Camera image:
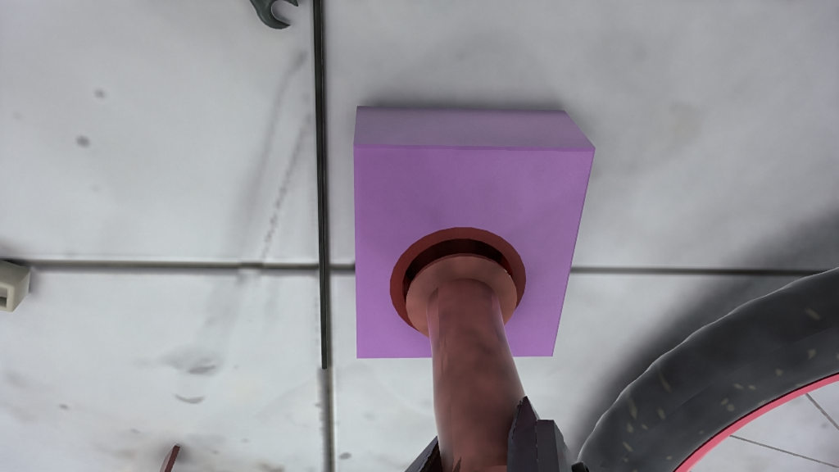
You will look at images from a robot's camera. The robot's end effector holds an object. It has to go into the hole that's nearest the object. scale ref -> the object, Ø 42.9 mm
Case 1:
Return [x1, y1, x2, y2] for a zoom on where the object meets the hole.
[280, 62, 690, 472]
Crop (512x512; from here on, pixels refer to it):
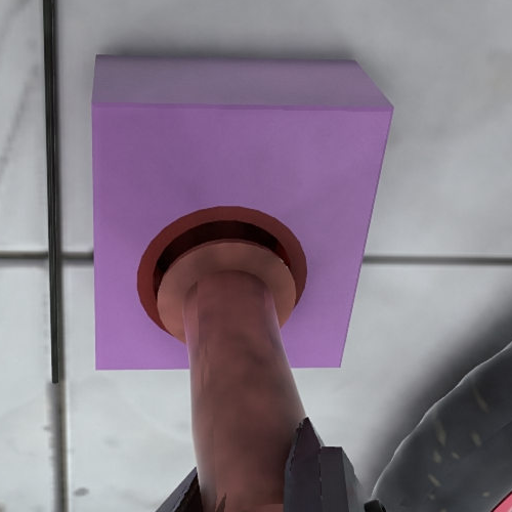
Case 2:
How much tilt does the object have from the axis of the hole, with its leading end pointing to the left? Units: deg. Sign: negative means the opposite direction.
-0.8
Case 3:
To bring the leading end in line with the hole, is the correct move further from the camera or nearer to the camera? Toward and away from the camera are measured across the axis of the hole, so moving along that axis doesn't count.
Nearer
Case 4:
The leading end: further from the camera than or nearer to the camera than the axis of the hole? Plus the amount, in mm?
3 mm further
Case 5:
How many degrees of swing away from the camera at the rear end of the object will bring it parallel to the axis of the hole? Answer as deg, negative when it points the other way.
-1.2
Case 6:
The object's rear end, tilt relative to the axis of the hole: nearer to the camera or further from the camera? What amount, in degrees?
1.2° further
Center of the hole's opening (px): (222, 280)
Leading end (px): (225, 294)
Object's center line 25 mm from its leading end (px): (235, 348)
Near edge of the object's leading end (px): (214, 239)
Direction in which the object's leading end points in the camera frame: [-0.05, -0.53, 0.85]
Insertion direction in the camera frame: [-0.06, -0.51, 0.86]
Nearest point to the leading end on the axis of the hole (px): (223, 286)
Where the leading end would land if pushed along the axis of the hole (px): (224, 288)
